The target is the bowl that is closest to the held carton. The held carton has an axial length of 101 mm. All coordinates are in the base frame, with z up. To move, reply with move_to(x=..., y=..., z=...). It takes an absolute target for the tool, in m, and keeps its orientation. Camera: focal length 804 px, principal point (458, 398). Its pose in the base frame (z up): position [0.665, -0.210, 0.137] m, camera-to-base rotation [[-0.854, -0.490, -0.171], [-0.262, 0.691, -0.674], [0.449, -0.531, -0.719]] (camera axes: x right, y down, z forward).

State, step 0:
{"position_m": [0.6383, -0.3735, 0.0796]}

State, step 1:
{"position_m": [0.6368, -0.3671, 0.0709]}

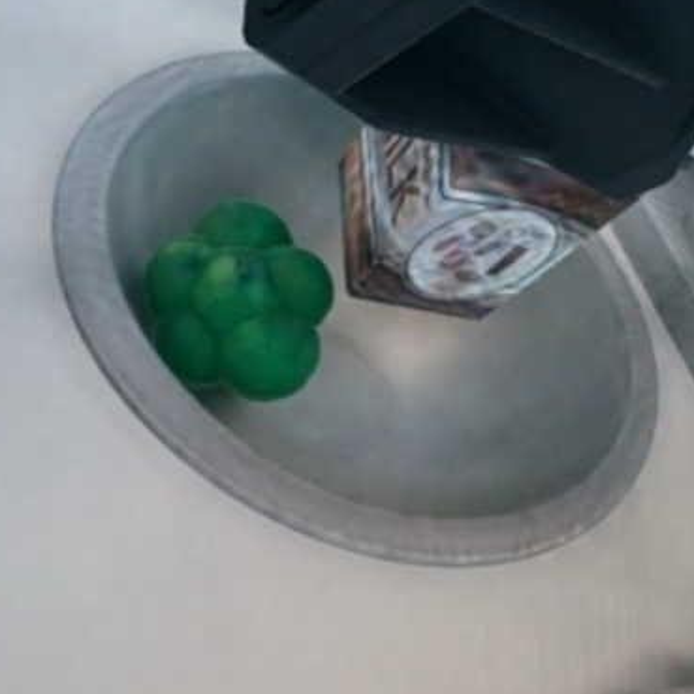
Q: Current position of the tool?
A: [0.6368, -0.3671, 0.0709]
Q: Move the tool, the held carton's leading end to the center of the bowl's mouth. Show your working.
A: Now at [0.6368, -0.3671, 0.0709]
Move by [-0.0015, 0.0009, -0.0067]
x: 0.6368 - 0.0015 = 0.6353
y: -0.3671 + 0.0009 = -0.3662
z: 0.0709 - 0.0067 = 0.0642
Answer: move_to(x=0.6353, y=-0.3662, z=0.0642)
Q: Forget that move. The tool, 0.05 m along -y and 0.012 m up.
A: move_to(x=0.6368, y=-0.4171, z=0.0829)
